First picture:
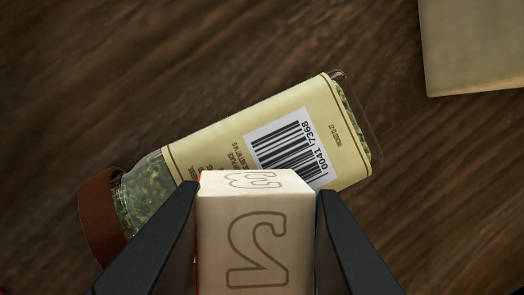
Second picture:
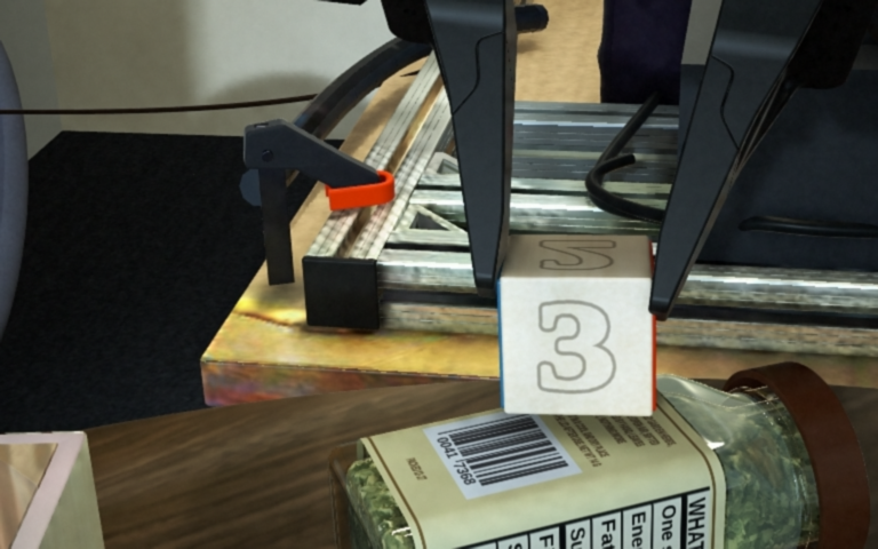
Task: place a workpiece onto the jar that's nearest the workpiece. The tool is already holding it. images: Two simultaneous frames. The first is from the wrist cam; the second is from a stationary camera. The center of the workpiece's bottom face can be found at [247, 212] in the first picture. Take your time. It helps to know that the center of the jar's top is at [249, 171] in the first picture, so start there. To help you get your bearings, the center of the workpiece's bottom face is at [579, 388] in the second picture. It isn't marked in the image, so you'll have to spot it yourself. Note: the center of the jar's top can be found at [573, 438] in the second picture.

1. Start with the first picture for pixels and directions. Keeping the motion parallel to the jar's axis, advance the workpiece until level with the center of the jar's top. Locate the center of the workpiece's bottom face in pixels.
[247, 210]
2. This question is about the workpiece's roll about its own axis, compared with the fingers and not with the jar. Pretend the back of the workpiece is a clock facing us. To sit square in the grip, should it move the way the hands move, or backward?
It should move the way the hands move, 4°.
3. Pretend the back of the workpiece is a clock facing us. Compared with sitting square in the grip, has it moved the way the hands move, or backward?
It has moved backward, 4°.
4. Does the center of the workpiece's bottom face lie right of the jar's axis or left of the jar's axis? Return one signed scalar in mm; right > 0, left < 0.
-0.6
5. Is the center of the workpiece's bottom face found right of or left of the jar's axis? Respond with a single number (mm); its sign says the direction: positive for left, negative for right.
0.6
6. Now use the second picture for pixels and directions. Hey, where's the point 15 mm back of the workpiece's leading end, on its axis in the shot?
[579, 321]
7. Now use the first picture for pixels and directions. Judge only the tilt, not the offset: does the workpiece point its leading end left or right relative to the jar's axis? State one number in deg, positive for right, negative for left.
-1
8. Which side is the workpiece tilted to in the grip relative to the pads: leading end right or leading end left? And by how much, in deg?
Left, 6°
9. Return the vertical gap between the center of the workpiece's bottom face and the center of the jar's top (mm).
4.1 mm
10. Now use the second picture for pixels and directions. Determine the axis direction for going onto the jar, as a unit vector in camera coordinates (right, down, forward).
[0.03, 0.90, 0.43]
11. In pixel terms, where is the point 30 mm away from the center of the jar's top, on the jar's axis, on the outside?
[575, 307]
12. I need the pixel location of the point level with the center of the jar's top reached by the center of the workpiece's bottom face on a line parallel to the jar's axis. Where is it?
[578, 405]
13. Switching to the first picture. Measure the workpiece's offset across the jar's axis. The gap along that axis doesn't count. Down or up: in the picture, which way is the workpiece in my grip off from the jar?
down
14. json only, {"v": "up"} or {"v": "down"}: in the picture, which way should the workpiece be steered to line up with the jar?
{"v": "up"}
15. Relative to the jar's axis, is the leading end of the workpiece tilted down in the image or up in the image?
Up
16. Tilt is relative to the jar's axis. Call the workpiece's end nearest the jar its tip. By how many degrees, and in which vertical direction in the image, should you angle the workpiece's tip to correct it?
7° down
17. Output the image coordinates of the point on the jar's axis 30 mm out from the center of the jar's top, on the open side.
[255, 180]
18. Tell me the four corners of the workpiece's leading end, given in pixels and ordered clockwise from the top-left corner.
[199, 170], [294, 168], [293, 252], [201, 256]
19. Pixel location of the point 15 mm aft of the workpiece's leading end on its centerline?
[251, 228]
